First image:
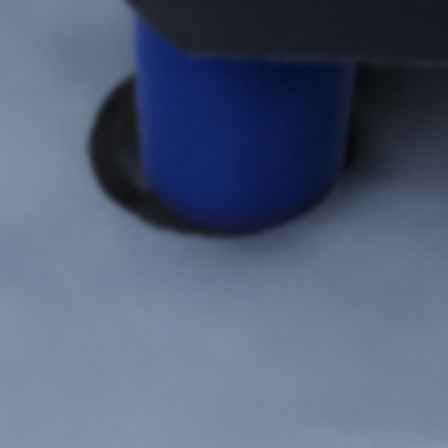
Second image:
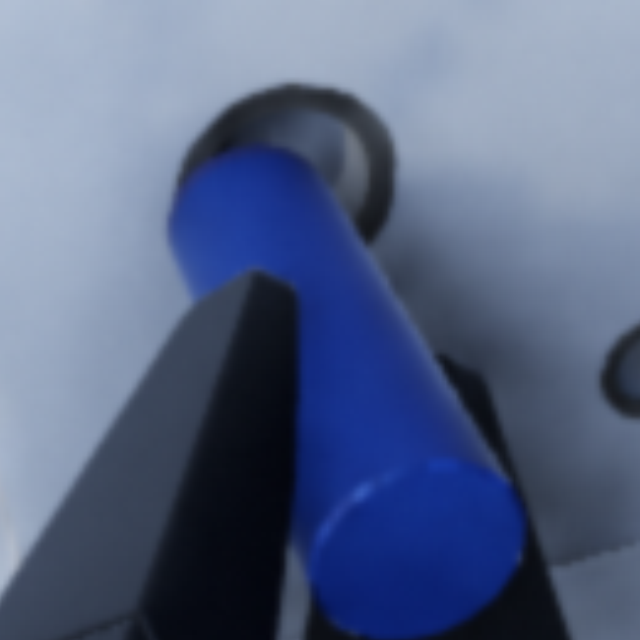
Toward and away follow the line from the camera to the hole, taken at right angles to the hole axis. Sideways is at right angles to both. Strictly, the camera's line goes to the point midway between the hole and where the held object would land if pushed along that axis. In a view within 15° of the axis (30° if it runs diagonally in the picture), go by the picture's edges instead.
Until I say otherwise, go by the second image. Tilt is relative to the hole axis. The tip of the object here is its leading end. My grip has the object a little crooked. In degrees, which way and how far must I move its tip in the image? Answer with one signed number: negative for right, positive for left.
2.0°
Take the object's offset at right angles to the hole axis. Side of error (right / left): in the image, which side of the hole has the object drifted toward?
Left
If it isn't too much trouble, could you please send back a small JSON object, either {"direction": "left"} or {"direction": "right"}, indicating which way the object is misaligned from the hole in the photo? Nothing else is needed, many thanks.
{"direction": "left"}
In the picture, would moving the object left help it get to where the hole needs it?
No
